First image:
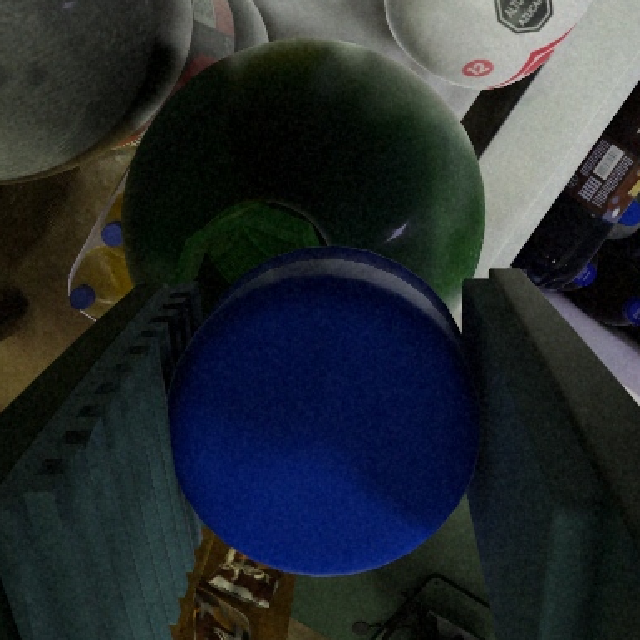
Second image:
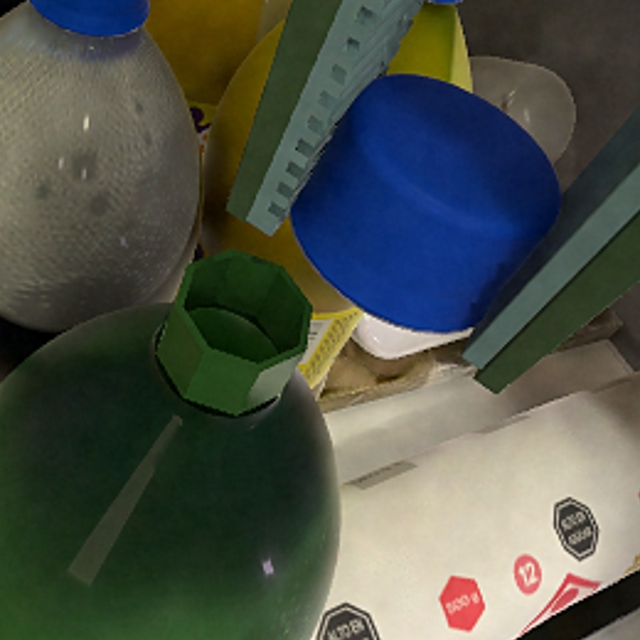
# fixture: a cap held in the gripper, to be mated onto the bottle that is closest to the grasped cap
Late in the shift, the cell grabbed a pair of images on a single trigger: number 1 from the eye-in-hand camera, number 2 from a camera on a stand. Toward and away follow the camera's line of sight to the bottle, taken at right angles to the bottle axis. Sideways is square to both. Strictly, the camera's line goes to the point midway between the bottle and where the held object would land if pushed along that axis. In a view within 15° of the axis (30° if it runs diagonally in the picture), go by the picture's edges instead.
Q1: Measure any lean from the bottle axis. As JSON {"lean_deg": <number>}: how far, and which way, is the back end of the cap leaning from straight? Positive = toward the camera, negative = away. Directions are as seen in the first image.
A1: {"lean_deg": 5}
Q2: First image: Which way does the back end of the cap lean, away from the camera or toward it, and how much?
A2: Toward the camera, 5 degrees.
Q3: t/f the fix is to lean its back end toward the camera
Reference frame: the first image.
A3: false
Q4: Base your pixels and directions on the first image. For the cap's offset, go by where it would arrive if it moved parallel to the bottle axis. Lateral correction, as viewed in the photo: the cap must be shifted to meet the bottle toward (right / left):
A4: Left
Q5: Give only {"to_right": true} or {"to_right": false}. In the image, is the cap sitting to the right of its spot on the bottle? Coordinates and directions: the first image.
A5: {"to_right": true}
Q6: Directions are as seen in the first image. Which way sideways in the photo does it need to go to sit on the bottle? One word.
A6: left
